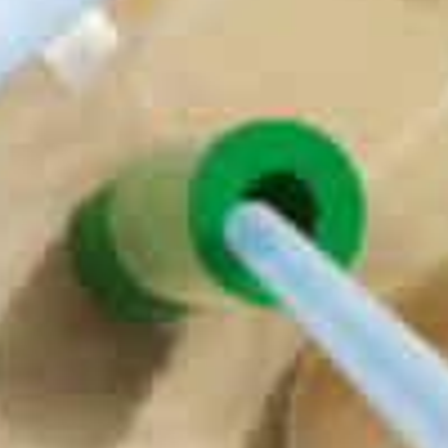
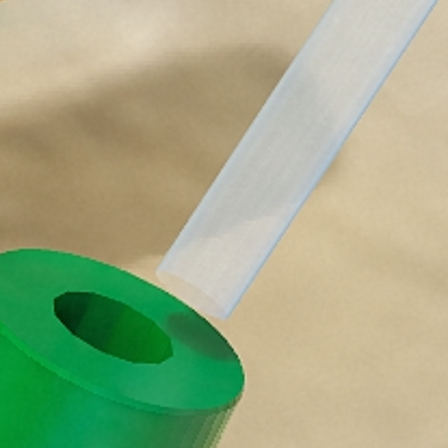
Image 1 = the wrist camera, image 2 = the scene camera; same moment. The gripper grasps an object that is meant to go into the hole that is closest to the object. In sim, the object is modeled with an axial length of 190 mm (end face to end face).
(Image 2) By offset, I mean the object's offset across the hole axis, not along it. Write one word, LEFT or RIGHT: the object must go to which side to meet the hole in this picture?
LEFT
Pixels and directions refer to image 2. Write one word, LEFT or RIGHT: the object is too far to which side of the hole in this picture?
RIGHT
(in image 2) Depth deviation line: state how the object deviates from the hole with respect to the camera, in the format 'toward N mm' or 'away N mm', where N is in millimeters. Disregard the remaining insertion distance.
away 3.2 mm
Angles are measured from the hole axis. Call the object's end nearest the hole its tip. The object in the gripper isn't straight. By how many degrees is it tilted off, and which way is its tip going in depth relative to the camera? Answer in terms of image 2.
11°, tip toward the camera
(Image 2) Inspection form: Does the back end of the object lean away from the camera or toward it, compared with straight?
The back end leans 11° away from the camera.
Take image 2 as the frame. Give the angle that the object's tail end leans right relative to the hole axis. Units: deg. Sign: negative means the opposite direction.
8
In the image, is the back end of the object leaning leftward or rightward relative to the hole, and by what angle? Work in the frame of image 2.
Rightward, 8°
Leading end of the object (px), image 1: (251, 230)
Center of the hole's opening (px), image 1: (278, 212)
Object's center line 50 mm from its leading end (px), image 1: (318, 295)
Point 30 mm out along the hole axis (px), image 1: (355, 206)
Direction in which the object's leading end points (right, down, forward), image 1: [-0.17, -0.02, 0.98]
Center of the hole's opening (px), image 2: (113, 327)
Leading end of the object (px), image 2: (191, 294)
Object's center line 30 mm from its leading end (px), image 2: (371, 21)
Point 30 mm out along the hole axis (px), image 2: (244, 44)
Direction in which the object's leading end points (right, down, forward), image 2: [-0.54, 0.82, 0.19]
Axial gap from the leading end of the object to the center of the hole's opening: 4.8 mm
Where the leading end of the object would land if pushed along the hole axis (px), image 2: (171, 338)
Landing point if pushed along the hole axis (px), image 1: (241, 230)
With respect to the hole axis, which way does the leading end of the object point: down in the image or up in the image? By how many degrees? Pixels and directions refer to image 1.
Up, 9 degrees
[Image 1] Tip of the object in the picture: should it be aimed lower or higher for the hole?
lower
